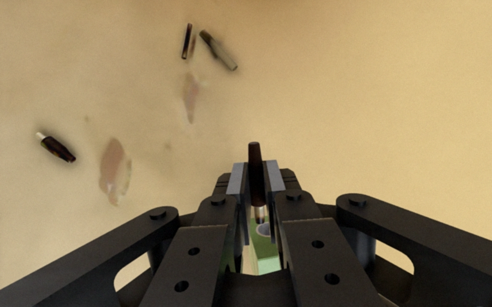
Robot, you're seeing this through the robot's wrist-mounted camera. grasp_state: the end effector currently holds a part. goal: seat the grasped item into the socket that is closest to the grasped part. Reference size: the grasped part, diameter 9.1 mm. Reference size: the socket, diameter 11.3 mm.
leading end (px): (260, 221)
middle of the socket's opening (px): (268, 229)
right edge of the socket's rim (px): (278, 228)
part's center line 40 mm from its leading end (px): (254, 149)
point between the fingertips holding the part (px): (256, 185)
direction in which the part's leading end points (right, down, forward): [0.09, 0.95, 0.30]
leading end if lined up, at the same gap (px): (267, 219)
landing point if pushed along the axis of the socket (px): (260, 231)
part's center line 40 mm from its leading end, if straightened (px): (254, 149)
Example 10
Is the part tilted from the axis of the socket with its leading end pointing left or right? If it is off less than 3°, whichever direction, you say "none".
none
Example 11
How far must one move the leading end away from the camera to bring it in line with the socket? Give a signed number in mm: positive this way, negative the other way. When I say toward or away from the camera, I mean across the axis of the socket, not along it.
1.9
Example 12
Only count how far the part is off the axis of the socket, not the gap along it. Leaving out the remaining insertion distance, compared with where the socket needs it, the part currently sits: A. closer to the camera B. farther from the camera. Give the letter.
A
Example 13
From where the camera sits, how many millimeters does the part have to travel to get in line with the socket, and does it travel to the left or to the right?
4.1 mm, to the right
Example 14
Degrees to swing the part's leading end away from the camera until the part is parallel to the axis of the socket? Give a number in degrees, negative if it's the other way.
0
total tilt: 0°
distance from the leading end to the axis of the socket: 4.5 mm
